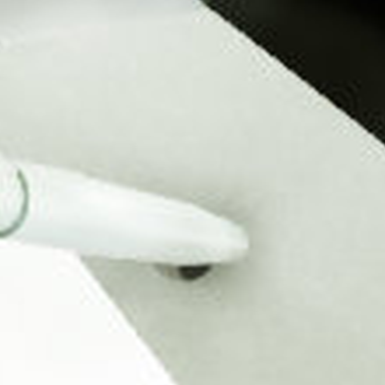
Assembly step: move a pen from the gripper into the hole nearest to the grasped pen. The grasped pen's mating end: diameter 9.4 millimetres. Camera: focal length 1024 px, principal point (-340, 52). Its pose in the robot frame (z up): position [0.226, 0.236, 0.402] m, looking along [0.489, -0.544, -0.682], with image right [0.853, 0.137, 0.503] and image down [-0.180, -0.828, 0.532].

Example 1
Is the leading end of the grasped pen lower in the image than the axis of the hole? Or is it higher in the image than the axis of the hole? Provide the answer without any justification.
higher
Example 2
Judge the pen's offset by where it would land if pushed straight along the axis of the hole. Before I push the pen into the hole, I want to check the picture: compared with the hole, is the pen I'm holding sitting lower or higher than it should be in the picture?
higher
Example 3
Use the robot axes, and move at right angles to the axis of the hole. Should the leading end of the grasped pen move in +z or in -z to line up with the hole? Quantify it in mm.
-z, 5.2 mm
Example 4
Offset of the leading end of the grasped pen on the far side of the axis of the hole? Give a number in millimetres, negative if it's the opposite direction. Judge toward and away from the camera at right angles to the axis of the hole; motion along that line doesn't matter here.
-6.3
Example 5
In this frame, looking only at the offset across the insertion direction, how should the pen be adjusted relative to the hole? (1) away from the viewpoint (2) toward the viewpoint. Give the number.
1
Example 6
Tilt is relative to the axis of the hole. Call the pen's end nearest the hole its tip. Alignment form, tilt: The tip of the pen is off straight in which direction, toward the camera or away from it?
The tip is off straight by 15° toward the camera.
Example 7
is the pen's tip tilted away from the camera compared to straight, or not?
no
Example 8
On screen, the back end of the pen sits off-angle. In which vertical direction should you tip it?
Up
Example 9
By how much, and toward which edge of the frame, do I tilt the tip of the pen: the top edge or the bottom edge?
9° toward the bottom edge
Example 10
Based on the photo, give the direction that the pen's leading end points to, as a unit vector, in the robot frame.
[0.93, -0.30, 0.22]
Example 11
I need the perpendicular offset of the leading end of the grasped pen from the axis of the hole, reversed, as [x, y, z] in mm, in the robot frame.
[-2.8, -4.7, -5.2]
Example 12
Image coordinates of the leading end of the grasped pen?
(228, 242)
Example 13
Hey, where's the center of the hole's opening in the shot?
(180, 248)
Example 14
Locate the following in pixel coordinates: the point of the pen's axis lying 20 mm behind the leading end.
(146, 227)
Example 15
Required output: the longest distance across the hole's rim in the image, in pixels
71 px
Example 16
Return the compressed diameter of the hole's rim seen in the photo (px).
65 px
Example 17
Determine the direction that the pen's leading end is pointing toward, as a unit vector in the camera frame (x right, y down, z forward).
[0.86, 0.20, 0.47]
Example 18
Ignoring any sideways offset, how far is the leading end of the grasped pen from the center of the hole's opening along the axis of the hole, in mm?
1.9 mm
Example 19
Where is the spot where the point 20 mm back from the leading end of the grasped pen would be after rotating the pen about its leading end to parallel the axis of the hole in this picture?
(189, 222)
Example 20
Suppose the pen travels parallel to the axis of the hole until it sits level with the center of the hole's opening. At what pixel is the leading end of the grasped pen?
(232, 244)
